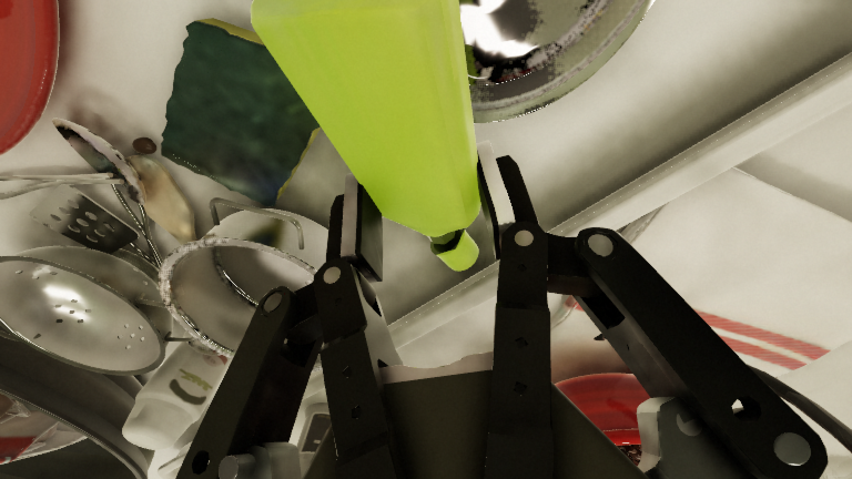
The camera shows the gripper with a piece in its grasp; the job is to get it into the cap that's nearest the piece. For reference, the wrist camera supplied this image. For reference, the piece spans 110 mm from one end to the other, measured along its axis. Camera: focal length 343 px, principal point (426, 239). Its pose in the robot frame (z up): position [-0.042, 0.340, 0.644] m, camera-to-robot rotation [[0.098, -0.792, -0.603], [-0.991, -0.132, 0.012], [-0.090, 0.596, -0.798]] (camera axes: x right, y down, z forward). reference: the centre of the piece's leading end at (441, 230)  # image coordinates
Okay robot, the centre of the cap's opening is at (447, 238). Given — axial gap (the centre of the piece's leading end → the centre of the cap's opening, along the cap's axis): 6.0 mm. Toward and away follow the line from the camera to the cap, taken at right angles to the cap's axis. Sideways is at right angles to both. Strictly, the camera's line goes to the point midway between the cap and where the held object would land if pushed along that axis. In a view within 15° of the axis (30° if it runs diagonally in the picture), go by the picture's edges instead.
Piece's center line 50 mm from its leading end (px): (416, 168)
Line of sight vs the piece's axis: 28°
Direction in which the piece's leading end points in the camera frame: [0.21, 0.41, 0.89]
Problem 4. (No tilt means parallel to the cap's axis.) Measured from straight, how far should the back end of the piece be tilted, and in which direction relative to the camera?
25°, away from the camera
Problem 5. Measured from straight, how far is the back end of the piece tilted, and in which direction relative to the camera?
25°, toward the camera
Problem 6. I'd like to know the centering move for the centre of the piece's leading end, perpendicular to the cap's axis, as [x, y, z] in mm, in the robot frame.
[-0.3, 0.2, 0.3]
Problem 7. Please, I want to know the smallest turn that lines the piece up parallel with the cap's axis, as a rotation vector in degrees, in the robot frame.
[-14, 11, 20]
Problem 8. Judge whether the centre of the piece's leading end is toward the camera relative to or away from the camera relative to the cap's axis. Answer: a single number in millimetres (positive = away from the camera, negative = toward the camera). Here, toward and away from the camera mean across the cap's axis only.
0.1
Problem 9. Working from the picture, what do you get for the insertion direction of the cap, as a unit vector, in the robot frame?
[-0.76, -0.62, -0.21]
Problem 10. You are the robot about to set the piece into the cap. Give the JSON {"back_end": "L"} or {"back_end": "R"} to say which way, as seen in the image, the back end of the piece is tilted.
{"back_end": "R"}
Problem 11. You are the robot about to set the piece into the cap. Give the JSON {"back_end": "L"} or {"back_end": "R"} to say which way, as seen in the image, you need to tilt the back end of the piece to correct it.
{"back_end": "L"}
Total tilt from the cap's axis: 27°
